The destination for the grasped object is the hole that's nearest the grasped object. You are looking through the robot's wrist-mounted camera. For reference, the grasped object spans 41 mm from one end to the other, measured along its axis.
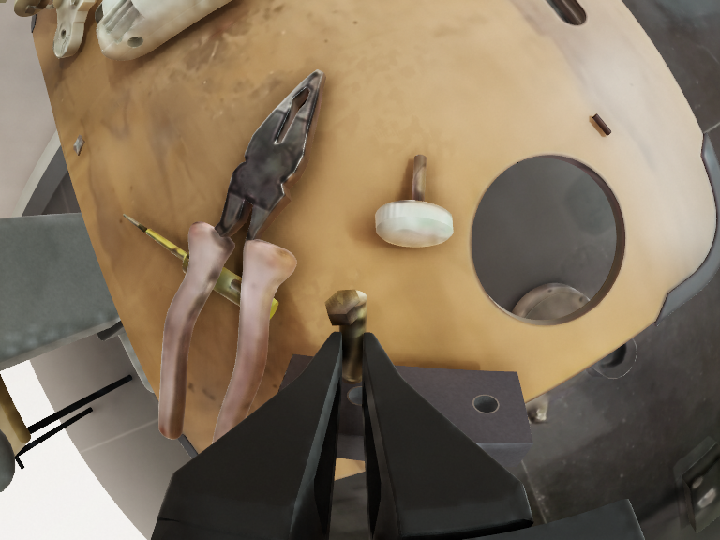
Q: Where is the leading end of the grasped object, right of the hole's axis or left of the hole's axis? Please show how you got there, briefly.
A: Leading end at [352, 377], hole at [361, 395]
Gap along the axis ≈ 8.7 mm
Pushed straight in, it lands at [352, 391]
Its miss has a component of 9.0 px left
Scale that way ≈ 2.56 px/mm
Offset = 9.0 / 2.56 = 3.5 mm
=> left
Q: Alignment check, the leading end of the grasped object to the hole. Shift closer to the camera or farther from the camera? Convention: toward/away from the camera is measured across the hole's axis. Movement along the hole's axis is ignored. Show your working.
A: Leading end at [352, 377], hole at [361, 395]
Gap along the axis ≈ 8.7 mm
Pushed straight in, it lands at [352, 391]
Its miss has a component of 3.8 px farther from the camera
Scale that way ≈ 1.98 px/mm
Offset = 3.8 / 1.98 = 1.9 mm
=> closer
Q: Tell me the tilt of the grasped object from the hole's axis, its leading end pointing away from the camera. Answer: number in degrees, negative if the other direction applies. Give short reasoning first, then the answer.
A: If it were straight, the grasped object would be seen about 40° from end-on
It's seen about 36° from end-on
Its back end leans 40 - 36 = 4° closer to the camera, so its leading end points farther from the camera
=> 4
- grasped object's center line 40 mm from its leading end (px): [350, 297]
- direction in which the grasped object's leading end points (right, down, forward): [0.00, 0.81, 0.59]
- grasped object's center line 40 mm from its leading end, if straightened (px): [350, 291]
